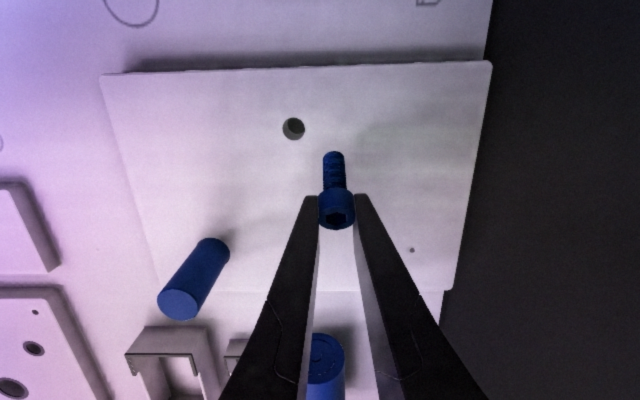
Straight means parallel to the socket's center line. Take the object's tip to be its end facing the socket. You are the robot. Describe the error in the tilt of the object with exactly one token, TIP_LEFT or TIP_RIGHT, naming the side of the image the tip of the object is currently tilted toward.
TIP_LEFT

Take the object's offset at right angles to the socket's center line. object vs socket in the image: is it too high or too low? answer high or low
low

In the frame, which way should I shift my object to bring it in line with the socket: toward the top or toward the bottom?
top

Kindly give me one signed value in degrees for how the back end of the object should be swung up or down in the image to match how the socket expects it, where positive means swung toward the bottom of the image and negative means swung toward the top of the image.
-27.2°

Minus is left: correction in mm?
-16 mm

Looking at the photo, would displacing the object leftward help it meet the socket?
Yes

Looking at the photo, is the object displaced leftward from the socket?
No
